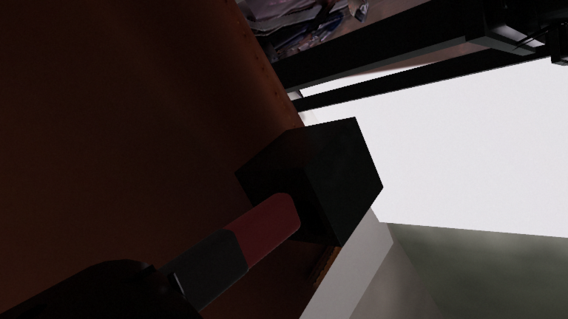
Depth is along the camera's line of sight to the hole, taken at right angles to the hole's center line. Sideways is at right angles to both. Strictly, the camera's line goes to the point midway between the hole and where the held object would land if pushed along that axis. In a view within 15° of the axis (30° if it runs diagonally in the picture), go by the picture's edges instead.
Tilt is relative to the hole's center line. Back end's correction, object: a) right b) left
a
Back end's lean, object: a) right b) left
b
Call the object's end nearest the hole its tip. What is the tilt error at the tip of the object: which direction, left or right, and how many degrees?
Right, 8.0°
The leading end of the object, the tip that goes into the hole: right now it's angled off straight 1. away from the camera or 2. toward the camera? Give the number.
1
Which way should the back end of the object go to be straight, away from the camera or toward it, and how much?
Away from the camera, 2.3 degrees.
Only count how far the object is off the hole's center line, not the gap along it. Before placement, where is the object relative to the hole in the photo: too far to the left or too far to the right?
It's too far to the left.
